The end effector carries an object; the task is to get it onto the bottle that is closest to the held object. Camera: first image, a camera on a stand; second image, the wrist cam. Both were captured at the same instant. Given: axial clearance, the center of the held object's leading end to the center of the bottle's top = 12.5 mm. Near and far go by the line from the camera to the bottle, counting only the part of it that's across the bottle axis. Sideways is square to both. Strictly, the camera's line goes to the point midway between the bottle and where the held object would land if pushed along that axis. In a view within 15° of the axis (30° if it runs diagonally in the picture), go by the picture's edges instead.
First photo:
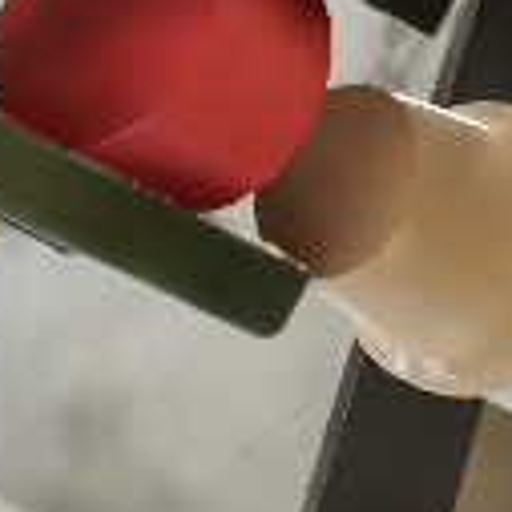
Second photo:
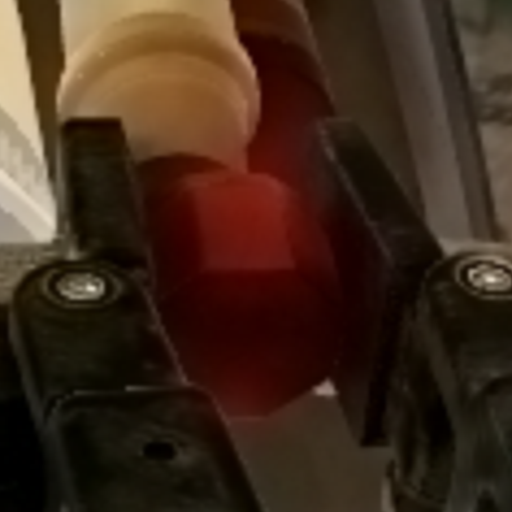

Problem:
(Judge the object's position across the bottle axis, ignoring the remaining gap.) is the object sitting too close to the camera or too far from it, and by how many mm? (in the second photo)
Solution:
too close to the camera, 4.4 mm

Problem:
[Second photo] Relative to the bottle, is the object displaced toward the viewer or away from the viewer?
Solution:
Toward the viewer

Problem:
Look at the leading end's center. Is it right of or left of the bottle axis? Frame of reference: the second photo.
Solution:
right
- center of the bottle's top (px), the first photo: [334, 180]
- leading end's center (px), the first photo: [219, 80]
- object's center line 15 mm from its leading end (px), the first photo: [99, 17]
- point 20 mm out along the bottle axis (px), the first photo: [182, 105]
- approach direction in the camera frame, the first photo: [0.57, 0.31, 0.76]
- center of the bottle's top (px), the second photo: [174, 209]
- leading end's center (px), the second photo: [217, 252]
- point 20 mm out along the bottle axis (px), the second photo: [192, 333]
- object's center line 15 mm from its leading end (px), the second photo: [235, 350]
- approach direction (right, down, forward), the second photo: [0.01, -0.61, 0.79]
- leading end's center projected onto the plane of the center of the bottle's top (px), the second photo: [204, 177]
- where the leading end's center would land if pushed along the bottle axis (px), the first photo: [312, 127]

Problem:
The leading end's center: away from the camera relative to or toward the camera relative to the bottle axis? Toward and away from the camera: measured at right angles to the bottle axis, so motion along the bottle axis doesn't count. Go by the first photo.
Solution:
away

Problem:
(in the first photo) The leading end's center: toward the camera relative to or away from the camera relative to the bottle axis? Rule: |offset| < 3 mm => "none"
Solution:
away
